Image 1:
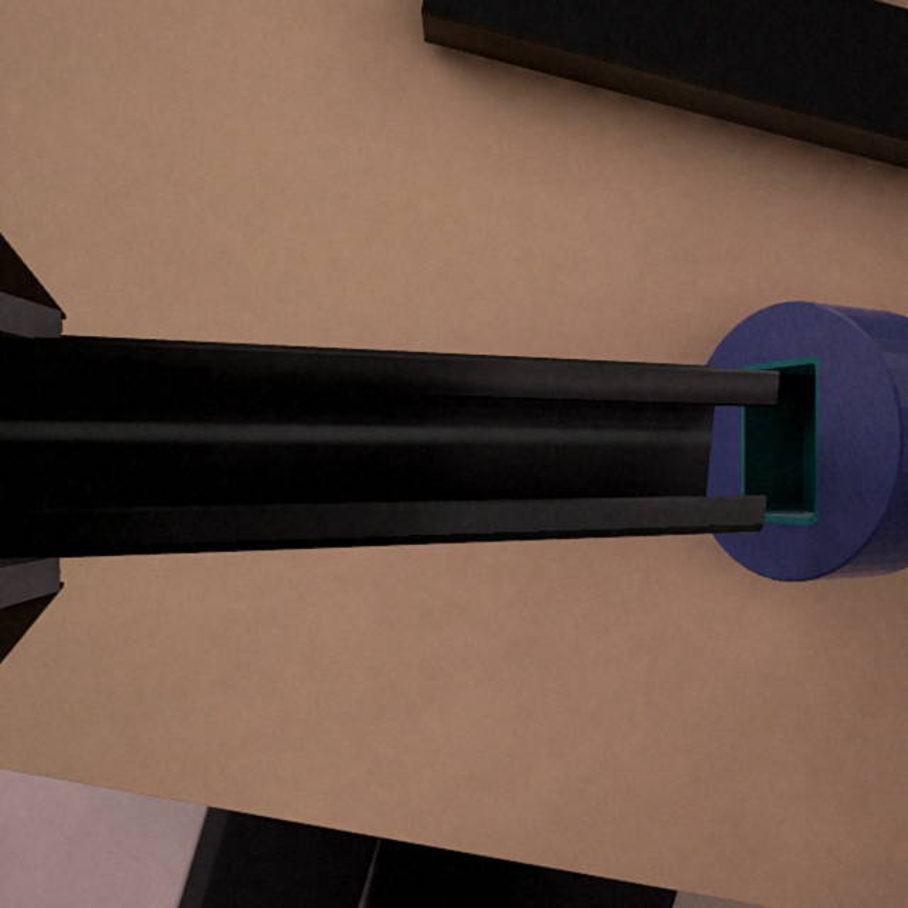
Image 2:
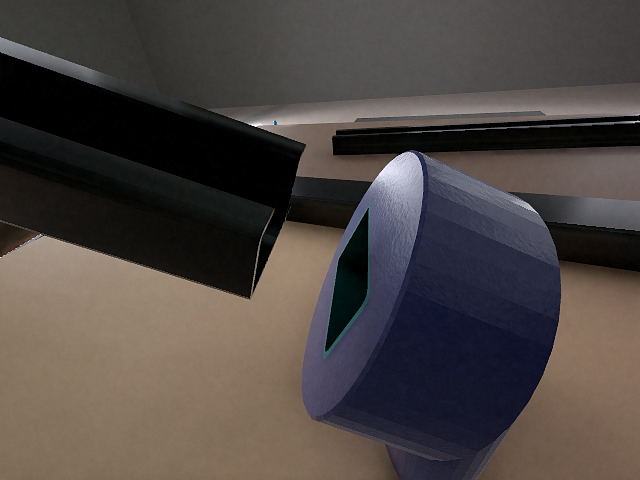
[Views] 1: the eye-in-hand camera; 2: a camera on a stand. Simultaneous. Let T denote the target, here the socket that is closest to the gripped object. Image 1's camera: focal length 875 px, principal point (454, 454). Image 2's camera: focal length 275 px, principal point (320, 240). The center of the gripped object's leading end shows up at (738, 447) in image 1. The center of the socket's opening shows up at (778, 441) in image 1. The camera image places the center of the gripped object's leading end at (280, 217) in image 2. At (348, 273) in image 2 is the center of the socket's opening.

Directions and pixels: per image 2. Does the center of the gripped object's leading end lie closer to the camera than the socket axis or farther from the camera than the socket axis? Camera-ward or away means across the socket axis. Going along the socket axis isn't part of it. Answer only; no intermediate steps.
closer
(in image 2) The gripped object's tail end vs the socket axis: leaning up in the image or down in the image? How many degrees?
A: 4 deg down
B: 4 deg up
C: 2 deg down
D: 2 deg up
A
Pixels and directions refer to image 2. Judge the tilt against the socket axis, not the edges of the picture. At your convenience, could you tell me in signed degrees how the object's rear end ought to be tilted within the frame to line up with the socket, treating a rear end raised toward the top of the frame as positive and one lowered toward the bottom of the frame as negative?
+4°
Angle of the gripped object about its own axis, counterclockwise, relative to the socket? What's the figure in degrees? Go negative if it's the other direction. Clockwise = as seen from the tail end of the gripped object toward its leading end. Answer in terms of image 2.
-9
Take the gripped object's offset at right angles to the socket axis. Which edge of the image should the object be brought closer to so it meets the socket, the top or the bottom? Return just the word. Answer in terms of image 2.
bottom
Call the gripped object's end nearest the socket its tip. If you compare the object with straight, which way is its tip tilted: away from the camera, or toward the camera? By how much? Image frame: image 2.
Toward the camera, 2 degrees
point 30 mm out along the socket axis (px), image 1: (689, 439)
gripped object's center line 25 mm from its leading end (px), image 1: (650, 446)
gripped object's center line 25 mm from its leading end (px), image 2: (184, 185)
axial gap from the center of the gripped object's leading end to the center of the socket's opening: 23.7 mm
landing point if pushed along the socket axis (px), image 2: (364, 252)
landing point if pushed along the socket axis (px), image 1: (808, 448)
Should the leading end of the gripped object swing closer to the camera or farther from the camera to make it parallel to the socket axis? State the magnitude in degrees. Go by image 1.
4 deg farther
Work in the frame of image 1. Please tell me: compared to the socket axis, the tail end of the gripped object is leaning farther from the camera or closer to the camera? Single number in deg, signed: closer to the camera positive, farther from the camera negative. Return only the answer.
-4
